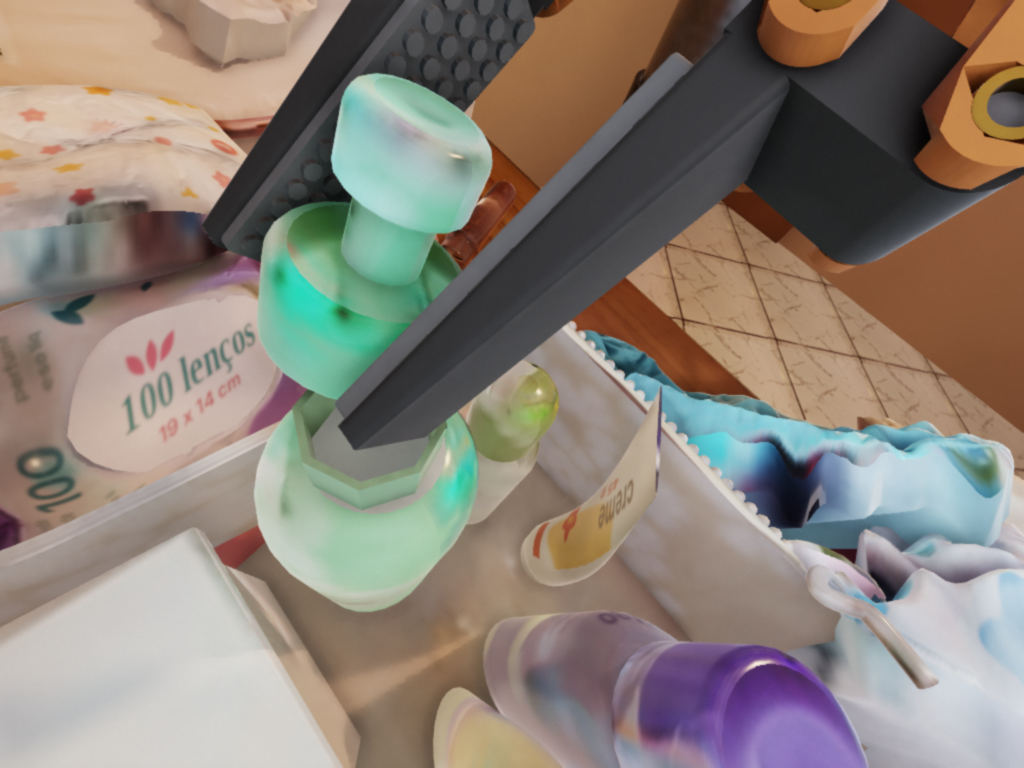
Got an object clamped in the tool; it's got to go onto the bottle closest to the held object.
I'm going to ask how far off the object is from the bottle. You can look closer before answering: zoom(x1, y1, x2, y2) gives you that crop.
zoom(0, 0, 610, 610)
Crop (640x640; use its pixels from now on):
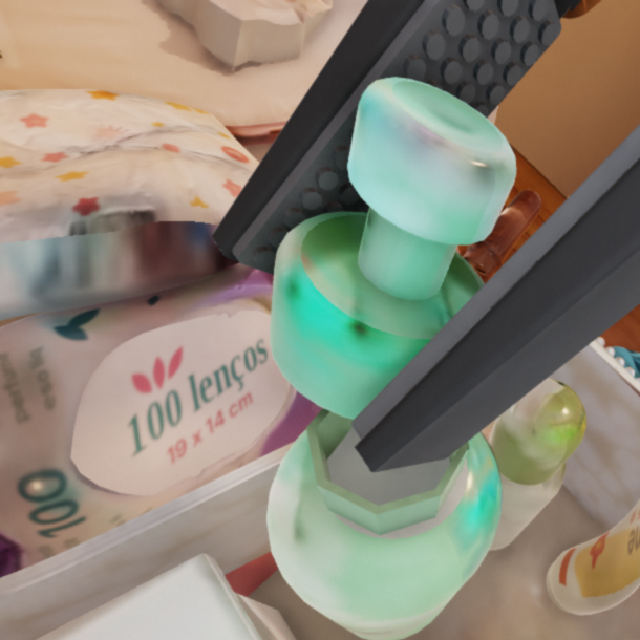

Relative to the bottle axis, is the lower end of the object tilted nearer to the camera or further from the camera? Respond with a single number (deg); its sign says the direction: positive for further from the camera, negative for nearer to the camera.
-6

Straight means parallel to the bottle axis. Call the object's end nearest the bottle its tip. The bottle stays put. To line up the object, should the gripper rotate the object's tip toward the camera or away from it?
Rotate the tip 6° away from the camera.

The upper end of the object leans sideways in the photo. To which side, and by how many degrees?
Right, 14°

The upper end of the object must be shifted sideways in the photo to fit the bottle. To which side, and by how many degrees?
Left, 14°

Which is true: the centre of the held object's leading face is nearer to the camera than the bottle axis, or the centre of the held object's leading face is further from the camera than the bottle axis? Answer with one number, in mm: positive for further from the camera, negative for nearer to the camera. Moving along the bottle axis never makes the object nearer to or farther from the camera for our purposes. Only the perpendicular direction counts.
15

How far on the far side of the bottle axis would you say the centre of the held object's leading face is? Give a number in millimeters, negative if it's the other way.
15

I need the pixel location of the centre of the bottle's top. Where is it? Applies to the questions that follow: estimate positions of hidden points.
(390, 436)

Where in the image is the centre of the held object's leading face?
(375, 349)

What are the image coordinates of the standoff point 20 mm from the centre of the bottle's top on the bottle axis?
(387, 376)

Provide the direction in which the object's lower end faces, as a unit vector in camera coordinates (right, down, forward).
[-0.46, 0.58, 0.67]

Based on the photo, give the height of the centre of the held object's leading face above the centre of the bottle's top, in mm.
6 mm

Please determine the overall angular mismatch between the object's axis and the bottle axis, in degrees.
16°
